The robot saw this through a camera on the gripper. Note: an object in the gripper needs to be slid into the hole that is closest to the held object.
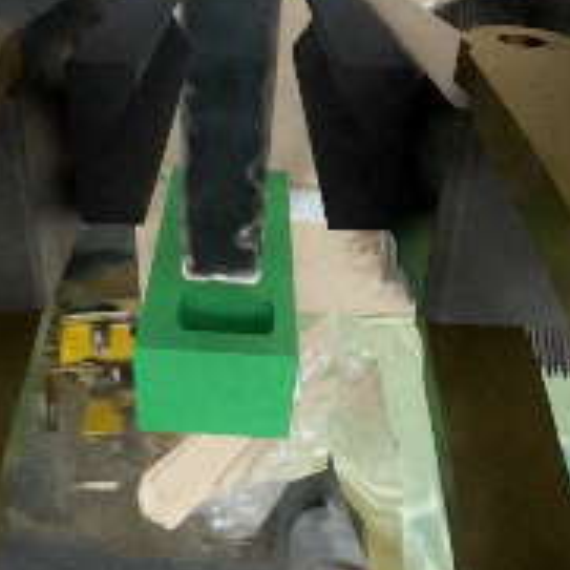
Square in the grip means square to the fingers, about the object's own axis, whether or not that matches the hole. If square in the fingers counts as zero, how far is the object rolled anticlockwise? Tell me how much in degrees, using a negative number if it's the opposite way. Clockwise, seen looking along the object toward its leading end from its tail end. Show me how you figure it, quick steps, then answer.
Across its leading end, its midline runs from (184, 273) to (259, 279)
Square in the fingers, that would run from (183, 274) to (259, 277)
So it's rolled about 3° clockwise
=> -3
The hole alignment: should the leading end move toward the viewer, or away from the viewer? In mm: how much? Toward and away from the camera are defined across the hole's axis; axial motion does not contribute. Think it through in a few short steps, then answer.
Leading end at (221, 276), hole at (226, 313)
Gap along the axis ≈ 10.9 mm
Pushed straight in, it lands at (220, 304)
Its miss has a component of 9.0 px away from the viewer
Scale that way ≈ 2.68 px/mm
Offset = 9.0 / 2.68 = 3.4 mm
=> Toward, 3.4 mm
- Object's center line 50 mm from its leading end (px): (225, 122)
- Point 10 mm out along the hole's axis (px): (227, 287)
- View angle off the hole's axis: 43 degrees
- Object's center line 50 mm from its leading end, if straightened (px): (227, 120)
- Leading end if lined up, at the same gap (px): (227, 285)
